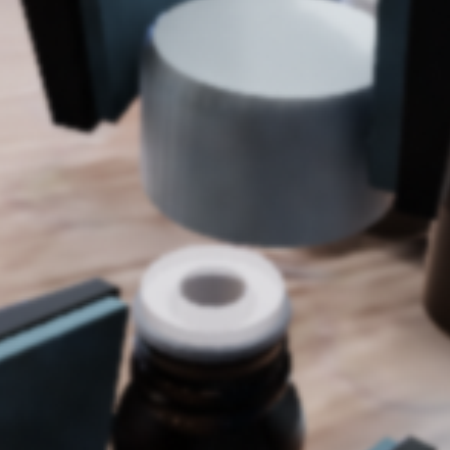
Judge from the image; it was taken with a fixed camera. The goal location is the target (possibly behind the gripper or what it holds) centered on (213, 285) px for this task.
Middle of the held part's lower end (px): (270, 175)
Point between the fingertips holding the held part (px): (293, 78)
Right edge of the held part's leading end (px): (396, 181)
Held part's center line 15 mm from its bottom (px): (277, 48)
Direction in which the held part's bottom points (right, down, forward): [-0.13, 0.83, 0.54]
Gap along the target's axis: 19.7 mm
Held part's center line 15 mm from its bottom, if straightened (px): (277, 50)
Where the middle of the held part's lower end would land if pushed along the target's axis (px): (263, 318)
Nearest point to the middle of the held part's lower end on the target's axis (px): (216, 144)
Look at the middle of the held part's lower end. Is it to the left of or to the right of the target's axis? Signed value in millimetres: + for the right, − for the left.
5.9
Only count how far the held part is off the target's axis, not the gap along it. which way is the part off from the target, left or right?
right
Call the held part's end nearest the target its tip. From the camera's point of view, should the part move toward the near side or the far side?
Toward the far side.
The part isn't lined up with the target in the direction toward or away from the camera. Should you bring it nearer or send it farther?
Farther
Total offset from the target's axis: 8.3 mm
